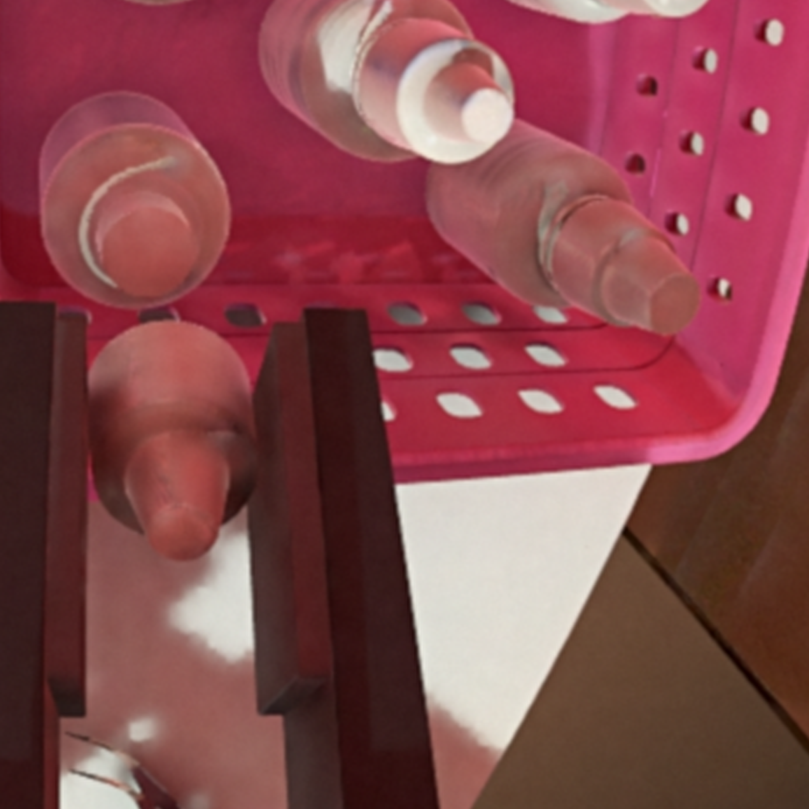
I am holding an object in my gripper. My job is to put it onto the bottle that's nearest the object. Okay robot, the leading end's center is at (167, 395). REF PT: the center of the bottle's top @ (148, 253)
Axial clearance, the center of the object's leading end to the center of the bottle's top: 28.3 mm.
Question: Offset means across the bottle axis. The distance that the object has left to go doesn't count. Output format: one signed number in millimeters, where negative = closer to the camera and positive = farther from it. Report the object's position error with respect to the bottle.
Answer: 7.7

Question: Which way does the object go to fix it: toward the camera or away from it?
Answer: Toward the camera, 7.7 mm.

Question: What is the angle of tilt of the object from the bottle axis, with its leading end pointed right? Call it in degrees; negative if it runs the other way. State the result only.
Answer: 5

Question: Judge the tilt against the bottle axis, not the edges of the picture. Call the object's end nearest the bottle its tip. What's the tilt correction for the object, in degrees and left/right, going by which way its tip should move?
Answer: 5° left
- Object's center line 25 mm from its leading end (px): (180, 512)
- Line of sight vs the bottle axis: 20°
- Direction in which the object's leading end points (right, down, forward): [-0.10, -0.41, 0.91]
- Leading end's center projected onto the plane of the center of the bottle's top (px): (141, 308)
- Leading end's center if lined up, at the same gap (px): (176, 330)
